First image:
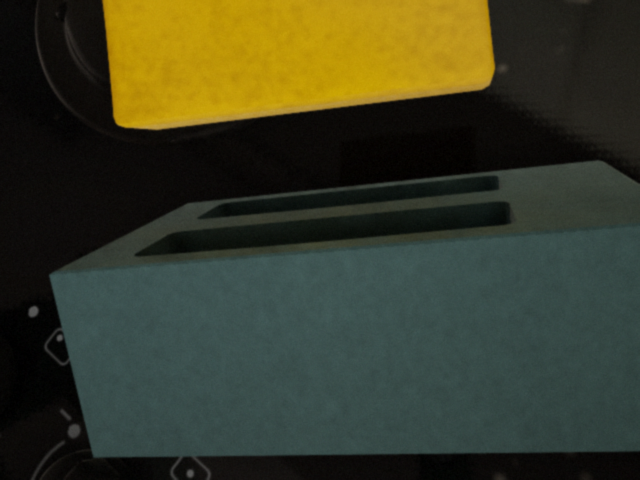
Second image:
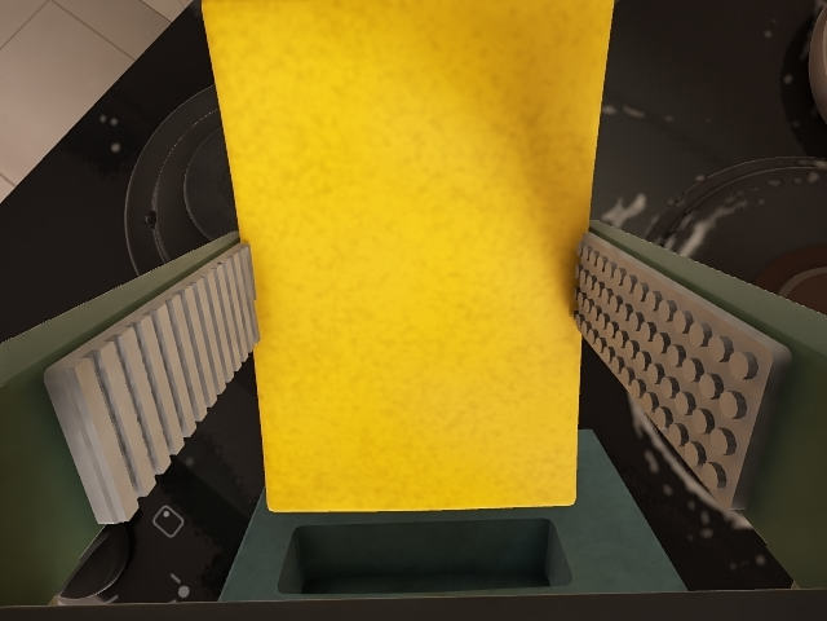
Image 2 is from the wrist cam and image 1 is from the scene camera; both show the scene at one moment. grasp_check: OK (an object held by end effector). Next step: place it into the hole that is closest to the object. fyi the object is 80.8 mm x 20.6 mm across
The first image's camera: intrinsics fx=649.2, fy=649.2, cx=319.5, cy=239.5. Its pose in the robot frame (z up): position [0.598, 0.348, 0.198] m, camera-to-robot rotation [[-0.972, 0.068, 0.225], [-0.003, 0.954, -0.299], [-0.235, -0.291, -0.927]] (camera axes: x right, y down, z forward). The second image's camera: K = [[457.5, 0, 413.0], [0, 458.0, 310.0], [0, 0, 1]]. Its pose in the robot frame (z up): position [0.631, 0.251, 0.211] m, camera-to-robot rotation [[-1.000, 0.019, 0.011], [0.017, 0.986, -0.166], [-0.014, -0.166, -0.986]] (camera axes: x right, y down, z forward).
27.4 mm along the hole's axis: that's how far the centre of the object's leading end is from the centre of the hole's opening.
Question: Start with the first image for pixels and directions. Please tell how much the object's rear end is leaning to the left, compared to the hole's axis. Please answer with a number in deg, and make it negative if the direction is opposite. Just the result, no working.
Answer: -2
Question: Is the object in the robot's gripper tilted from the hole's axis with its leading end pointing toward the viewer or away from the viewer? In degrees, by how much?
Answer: toward, 7 degrees
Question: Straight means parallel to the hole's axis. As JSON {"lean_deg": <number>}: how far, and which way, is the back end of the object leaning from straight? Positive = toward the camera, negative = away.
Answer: {"lean_deg": -7}
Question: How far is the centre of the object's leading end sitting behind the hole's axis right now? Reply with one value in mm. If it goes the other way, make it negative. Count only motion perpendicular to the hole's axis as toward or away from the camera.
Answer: -1.9
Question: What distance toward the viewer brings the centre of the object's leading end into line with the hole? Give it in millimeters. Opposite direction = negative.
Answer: -1.9
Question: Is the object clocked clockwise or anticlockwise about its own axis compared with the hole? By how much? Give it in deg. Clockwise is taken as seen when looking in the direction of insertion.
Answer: 0 degrees
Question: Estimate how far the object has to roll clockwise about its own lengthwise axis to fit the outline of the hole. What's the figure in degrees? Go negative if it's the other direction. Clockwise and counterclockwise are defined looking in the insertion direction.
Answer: 0
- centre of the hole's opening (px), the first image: [320, 229]
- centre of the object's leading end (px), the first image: [301, 108]
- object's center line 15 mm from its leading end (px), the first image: [294, 37]
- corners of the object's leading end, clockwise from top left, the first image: [111, 128], [494, 79], [490, 89], [153, 131]
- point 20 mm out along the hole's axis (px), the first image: [308, 141]
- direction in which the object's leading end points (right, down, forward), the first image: [0.10, 0.99, 0.11]
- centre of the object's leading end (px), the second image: [420, 488]
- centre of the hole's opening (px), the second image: [423, 554]
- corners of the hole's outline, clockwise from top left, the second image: [294, 526], [551, 517], [576, 587], [273, 597]
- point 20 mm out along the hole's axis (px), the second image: [421, 503]
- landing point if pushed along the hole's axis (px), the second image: [423, 560]
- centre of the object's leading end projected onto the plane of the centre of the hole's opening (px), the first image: [318, 231]
